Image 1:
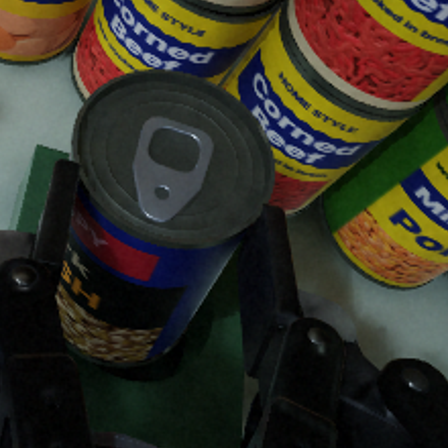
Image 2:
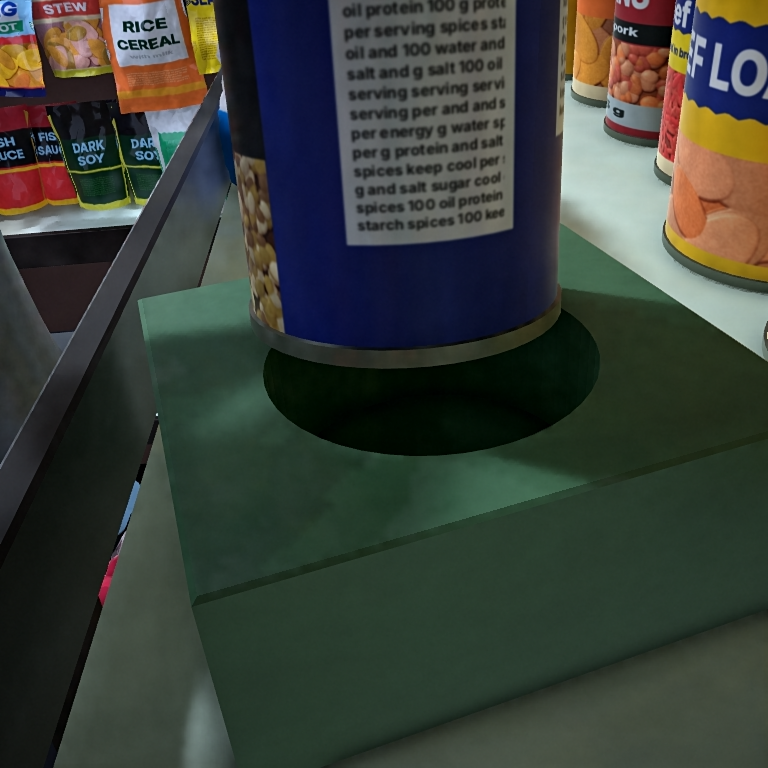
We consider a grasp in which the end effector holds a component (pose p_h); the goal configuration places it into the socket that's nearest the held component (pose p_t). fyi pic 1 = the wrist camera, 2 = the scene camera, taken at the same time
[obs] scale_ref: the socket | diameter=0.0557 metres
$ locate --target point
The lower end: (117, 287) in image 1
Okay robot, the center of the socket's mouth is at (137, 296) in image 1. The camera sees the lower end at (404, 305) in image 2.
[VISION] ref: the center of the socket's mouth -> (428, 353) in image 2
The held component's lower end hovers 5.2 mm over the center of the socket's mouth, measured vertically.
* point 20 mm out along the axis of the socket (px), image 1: (156, 275)
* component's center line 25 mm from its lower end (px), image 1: (131, 252)
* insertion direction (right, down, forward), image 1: [-0.30, 0.57, 0.77]
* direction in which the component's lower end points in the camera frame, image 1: [-0.19, 0.64, 0.74]
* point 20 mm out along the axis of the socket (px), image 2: (423, 242)
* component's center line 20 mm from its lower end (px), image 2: (399, 189)
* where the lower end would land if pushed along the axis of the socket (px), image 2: (406, 332)
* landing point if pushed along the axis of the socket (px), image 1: (112, 292)
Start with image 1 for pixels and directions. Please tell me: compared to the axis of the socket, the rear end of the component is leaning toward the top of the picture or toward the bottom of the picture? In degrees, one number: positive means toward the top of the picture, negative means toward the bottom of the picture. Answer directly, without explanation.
4
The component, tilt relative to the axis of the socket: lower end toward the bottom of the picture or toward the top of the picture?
down
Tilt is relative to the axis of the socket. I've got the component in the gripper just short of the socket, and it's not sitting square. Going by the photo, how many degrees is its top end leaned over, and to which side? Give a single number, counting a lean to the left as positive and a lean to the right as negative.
6°
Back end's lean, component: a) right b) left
b
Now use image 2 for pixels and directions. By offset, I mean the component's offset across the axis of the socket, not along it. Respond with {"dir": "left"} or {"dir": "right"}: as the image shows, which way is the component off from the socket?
{"dir": "left"}
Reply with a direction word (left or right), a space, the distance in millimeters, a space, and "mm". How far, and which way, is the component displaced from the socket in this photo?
left 3.7 mm
